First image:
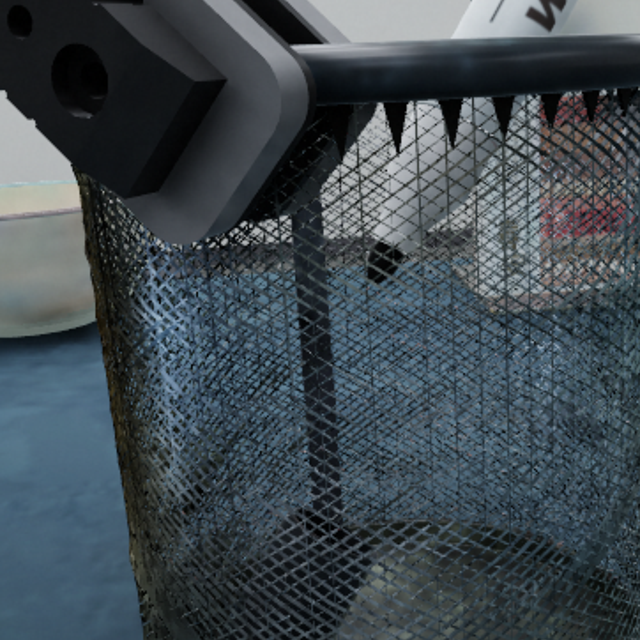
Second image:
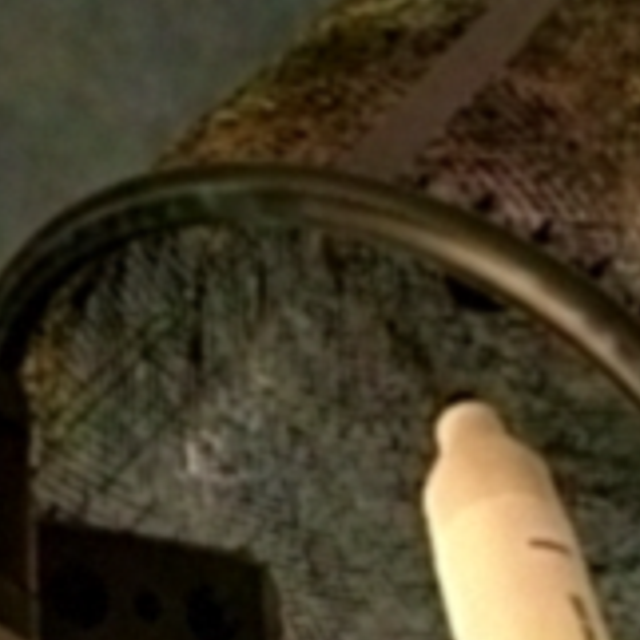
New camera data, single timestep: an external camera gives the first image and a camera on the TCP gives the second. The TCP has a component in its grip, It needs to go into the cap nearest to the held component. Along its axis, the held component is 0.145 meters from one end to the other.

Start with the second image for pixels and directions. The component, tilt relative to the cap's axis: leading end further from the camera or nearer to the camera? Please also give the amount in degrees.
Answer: further, 1.1°
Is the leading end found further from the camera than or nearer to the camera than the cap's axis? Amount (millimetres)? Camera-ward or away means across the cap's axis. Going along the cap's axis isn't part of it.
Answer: nearer, 9.6 mm
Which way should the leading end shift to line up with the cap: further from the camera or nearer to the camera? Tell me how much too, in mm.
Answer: further, 9.6 mm
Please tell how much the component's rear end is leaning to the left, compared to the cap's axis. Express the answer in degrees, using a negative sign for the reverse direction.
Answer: -1.1
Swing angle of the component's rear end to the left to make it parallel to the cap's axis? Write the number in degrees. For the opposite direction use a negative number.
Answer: 1.1
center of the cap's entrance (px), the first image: (334, 532)
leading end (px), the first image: (371, 283)
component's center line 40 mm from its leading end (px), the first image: (501, 44)
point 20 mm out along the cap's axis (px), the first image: (399, 410)
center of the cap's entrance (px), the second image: (495, 270)
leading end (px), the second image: (458, 394)
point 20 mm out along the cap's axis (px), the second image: (525, 364)
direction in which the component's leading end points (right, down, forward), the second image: [-0.19, -0.54, 0.82]
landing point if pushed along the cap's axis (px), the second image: (413, 226)
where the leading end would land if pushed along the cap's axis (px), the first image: (260, 489)
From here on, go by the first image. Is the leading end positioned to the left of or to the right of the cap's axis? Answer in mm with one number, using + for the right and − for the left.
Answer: -12.3
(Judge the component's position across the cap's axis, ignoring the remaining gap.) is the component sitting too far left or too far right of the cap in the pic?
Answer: too far left
